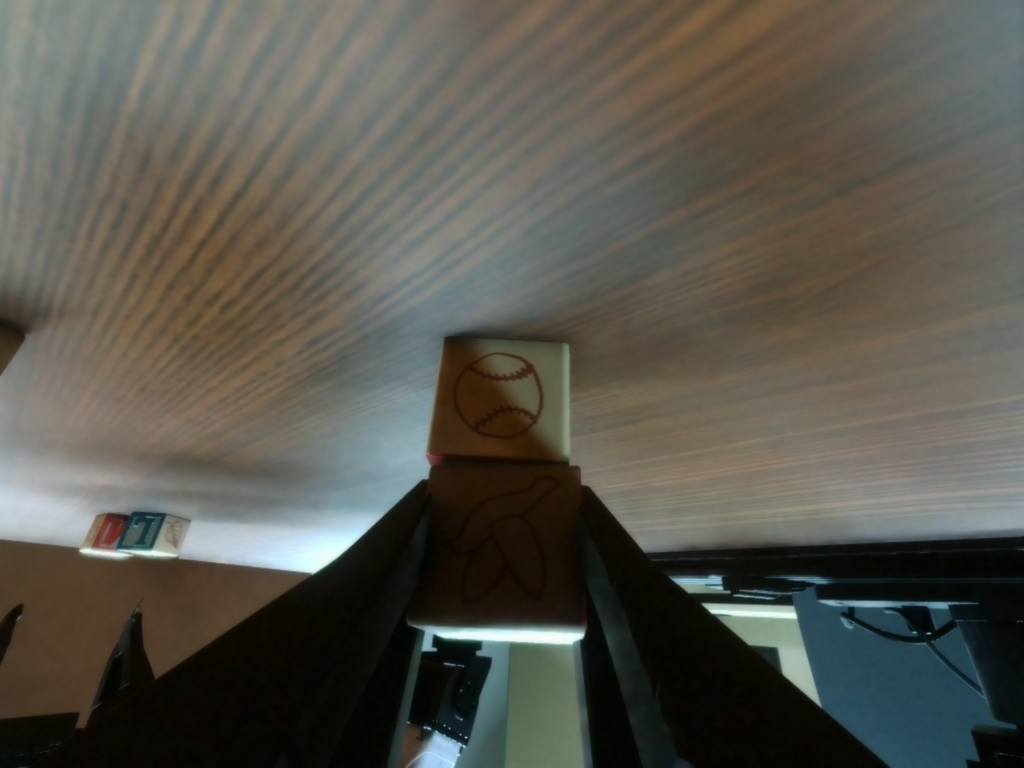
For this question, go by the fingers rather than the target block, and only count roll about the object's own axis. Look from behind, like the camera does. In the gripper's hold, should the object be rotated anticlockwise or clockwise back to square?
It should be rotated clockwise by 7 degrees.

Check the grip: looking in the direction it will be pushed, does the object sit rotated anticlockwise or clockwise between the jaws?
It sits rotated anticlockwise between the jaws.

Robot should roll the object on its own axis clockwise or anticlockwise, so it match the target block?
clockwise

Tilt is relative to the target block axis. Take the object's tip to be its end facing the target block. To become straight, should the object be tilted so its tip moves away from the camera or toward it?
It should be tilted so its tip moves toward the camera.

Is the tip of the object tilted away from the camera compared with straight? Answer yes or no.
yes

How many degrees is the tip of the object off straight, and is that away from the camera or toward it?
6°, away from the camera

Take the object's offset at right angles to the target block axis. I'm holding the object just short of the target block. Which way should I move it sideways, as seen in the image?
Left.

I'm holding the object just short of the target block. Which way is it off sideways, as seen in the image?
Right.
